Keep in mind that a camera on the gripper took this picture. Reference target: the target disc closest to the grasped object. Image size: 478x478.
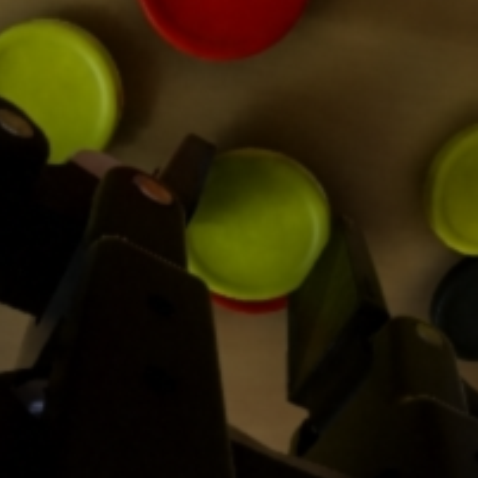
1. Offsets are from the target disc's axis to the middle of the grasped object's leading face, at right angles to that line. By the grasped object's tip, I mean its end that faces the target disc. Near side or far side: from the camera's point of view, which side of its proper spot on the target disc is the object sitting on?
Near side
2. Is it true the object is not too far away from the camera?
Yes
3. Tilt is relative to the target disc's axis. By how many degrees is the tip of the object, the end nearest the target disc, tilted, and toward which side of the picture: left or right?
6° to the right
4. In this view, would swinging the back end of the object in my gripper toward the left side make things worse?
Yes
